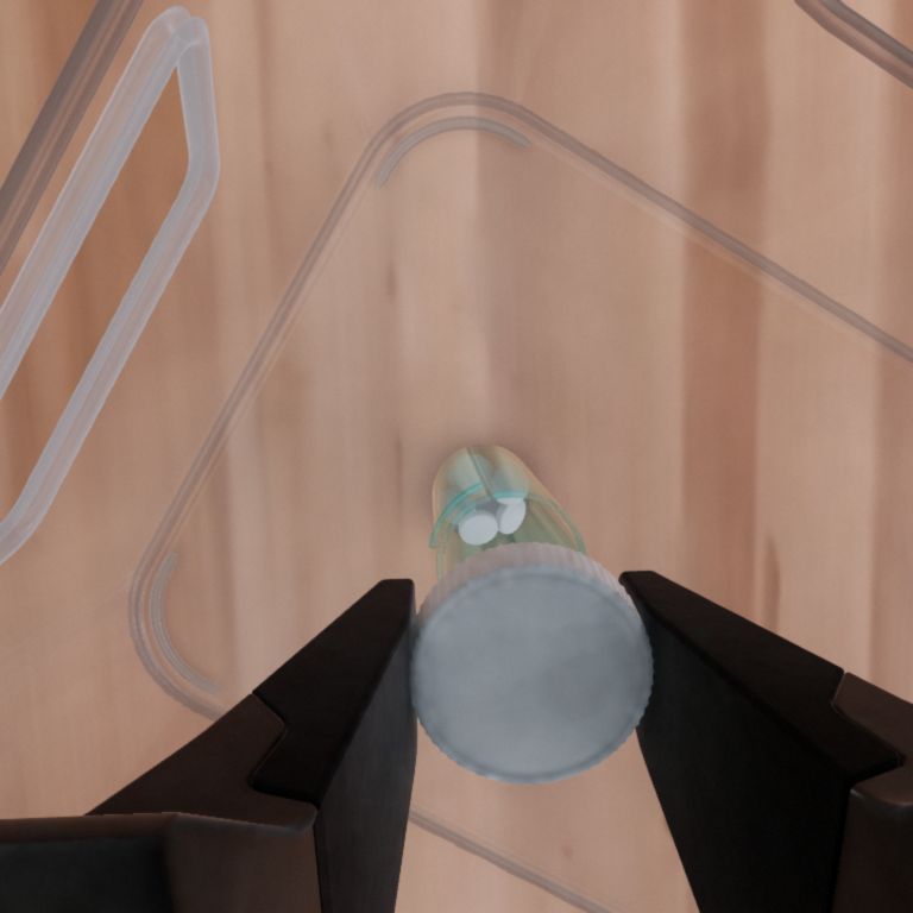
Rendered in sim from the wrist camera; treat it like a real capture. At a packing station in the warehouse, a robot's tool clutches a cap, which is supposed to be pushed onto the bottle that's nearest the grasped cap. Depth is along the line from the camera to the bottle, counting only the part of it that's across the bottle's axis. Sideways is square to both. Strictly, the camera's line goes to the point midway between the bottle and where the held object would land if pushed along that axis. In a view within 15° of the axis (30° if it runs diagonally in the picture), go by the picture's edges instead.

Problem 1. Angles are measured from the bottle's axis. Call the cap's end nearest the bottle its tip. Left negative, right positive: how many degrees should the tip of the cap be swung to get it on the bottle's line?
-3.5°
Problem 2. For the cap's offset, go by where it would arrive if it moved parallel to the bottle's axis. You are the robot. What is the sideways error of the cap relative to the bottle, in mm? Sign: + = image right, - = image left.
-2.1 mm
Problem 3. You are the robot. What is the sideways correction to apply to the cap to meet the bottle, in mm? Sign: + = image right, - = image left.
+2.1 mm
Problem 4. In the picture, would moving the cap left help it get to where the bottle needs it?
No
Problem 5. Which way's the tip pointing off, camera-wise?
Toward the camera.
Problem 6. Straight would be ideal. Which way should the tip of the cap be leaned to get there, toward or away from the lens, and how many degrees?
Away from the lens, 6.3°
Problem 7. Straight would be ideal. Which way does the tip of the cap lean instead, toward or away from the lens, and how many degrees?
Toward the lens, 6.3°
